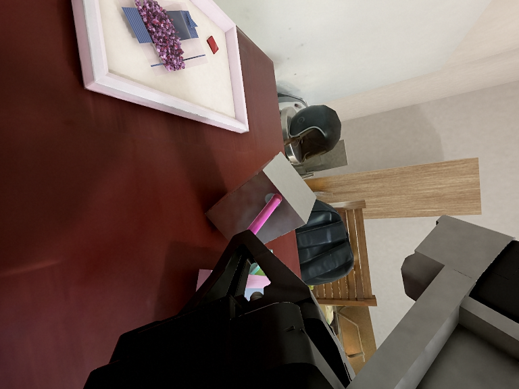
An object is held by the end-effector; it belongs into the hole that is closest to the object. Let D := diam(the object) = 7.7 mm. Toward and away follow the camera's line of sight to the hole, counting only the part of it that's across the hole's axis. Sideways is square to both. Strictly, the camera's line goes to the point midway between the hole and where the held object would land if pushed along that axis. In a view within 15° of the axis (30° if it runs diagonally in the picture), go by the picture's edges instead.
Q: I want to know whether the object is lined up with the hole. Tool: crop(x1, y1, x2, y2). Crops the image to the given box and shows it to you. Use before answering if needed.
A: crop(230, 150, 330, 250)
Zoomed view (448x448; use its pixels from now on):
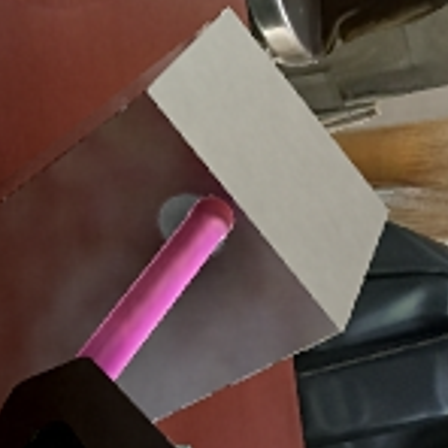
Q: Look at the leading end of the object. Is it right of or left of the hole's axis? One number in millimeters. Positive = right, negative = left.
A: 2.3
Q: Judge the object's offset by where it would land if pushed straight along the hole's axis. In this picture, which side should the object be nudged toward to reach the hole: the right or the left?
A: It should be nudged toward the left.
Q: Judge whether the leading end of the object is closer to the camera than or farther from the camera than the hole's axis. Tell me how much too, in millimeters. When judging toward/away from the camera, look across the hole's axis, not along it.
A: 7.5 mm closer
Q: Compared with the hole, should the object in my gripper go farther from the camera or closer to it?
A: It should go farther from the camera.
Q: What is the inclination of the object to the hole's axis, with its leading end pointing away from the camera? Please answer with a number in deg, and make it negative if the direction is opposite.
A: -22
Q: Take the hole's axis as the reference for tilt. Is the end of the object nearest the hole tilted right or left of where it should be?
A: right
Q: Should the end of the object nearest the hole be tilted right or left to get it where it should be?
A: left
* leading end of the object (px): (218, 208)
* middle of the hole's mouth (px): (191, 226)
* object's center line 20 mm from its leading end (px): (158, 286)
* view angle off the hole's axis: 36°
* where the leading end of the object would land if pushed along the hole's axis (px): (221, 205)
